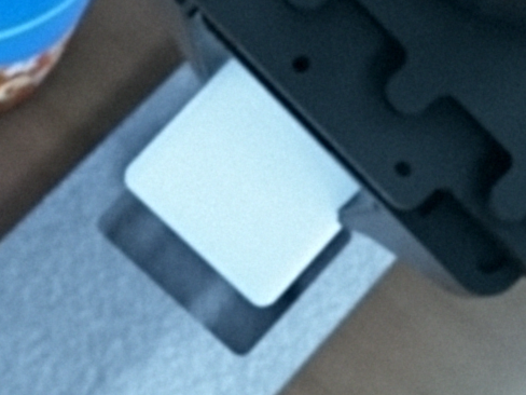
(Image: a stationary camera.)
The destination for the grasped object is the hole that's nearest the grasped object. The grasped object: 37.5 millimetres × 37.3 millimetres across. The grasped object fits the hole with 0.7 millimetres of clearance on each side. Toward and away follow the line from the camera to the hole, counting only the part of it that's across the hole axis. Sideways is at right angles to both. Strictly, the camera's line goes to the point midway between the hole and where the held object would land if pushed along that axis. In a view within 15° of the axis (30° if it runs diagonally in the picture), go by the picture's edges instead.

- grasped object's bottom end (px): x=248, y=183
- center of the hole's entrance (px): x=226, y=229
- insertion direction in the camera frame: [-0.26, 0.41, 0.87]
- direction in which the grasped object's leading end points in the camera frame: [-0.23, 0.34, 0.91]
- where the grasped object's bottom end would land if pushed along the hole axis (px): x=243, y=190
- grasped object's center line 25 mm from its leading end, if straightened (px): x=291, y=127
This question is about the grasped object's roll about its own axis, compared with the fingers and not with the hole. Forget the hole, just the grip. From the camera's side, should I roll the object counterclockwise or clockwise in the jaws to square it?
clockwise
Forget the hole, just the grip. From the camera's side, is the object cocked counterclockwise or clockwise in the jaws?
counterclockwise
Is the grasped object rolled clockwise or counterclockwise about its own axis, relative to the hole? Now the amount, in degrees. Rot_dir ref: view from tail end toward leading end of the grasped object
0°
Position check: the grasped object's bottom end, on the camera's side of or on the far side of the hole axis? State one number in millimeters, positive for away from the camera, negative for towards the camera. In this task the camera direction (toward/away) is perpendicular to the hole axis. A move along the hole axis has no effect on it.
9
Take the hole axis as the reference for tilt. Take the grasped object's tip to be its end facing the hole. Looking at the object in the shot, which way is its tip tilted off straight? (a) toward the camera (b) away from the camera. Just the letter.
b
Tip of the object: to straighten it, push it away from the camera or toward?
Toward
